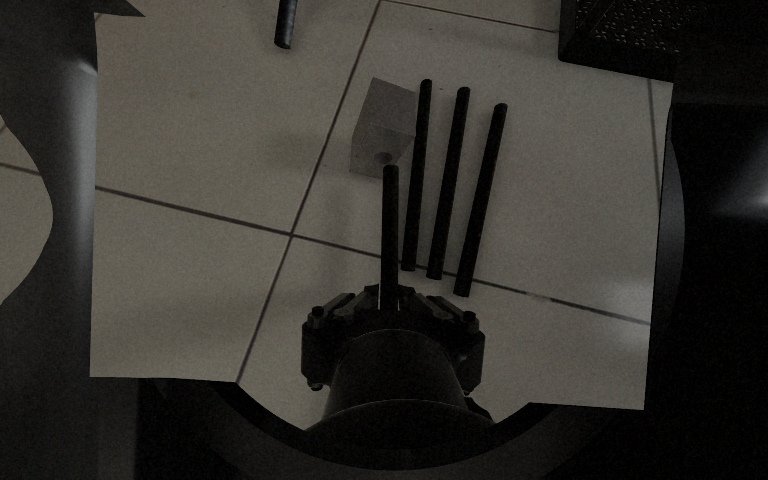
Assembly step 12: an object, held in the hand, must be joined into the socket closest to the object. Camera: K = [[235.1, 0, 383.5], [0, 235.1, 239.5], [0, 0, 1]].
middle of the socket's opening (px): [383, 158]
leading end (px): [391, 168]
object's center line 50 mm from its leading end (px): [390, 209]
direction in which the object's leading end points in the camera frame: [0.02, -0.96, 0.27]
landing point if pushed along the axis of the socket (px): [391, 158]
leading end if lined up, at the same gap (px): [382, 168]
